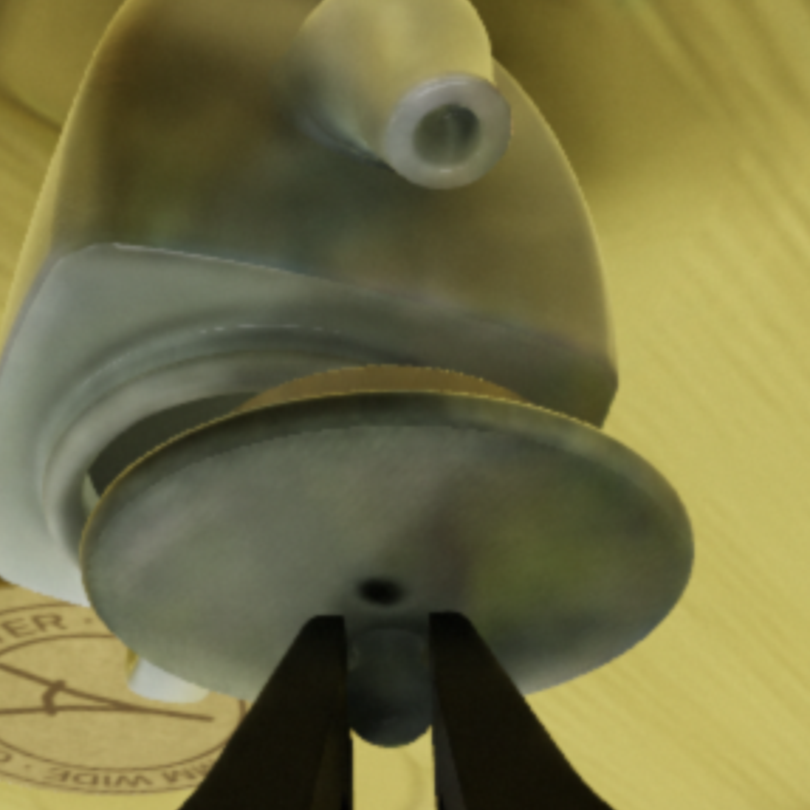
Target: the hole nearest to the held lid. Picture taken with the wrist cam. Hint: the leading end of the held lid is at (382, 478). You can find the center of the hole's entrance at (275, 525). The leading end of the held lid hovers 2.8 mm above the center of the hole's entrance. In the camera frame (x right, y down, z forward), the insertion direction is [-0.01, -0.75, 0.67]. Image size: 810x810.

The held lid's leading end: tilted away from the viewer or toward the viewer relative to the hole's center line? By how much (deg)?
toward, 5.0°

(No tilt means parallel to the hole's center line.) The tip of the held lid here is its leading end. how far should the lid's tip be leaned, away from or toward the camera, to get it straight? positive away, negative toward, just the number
+5.0°

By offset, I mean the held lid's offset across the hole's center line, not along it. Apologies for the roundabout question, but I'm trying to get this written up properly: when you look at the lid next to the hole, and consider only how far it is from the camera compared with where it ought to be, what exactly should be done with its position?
Move it farther from the camera

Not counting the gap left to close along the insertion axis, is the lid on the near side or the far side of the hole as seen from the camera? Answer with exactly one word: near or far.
near
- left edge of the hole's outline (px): (78, 526)
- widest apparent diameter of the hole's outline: 395 px
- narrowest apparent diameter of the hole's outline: 232 px
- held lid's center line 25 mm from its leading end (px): (390, 723)
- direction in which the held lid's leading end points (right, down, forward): [-0.01, -0.80, 0.60]
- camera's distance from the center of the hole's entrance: 13.8 cm
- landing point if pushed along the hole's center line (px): (382, 456)
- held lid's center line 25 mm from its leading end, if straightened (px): (391, 712)
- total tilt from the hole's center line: 5.0°
